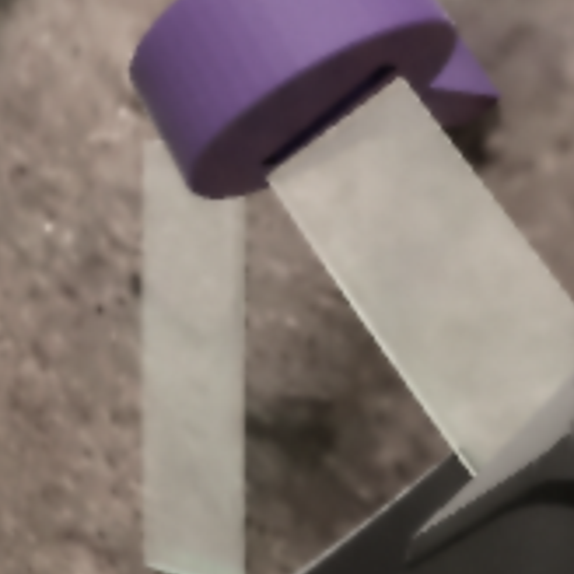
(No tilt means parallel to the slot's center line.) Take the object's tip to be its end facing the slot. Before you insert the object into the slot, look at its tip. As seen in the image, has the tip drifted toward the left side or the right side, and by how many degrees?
The left side, 3 degrees
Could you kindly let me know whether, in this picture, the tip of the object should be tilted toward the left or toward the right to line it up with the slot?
The tip should be tilted toward the right.
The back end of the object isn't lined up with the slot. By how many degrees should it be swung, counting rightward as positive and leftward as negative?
-3°
